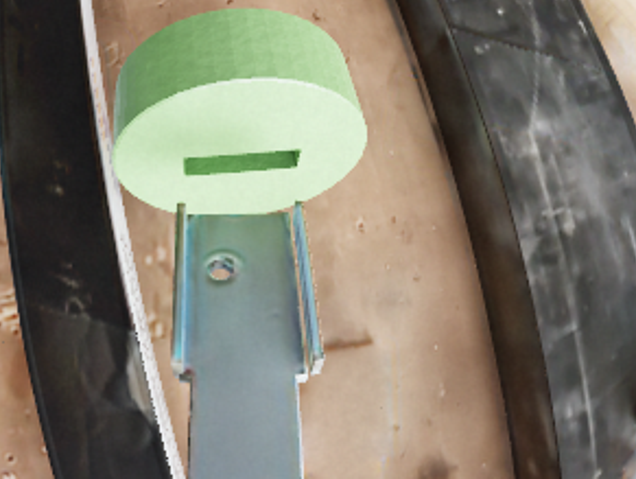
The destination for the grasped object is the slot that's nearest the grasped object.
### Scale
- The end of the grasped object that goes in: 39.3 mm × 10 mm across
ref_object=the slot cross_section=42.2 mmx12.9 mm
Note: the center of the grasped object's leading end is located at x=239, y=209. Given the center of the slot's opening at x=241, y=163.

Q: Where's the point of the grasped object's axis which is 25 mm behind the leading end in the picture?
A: x=241, y=276
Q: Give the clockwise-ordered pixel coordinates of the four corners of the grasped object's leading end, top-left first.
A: x=176, y=200, x=301, y=196, x=299, y=216, x=179, y=220
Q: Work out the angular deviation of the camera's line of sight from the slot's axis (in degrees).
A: 59
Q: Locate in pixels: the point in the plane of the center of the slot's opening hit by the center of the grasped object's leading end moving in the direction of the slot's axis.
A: x=231, y=146
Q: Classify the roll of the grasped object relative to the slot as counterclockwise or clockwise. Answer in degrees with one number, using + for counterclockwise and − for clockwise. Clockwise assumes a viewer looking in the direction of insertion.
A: +1
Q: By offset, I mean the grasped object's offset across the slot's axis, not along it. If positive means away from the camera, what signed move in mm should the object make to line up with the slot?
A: +12 mm
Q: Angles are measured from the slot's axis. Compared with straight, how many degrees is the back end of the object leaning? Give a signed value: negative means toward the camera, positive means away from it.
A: -14°
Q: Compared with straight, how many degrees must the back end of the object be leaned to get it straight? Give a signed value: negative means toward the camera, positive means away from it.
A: +14°
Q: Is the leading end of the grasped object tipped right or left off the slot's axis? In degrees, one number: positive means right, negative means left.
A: +3
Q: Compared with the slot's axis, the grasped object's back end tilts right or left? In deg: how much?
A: 3° left
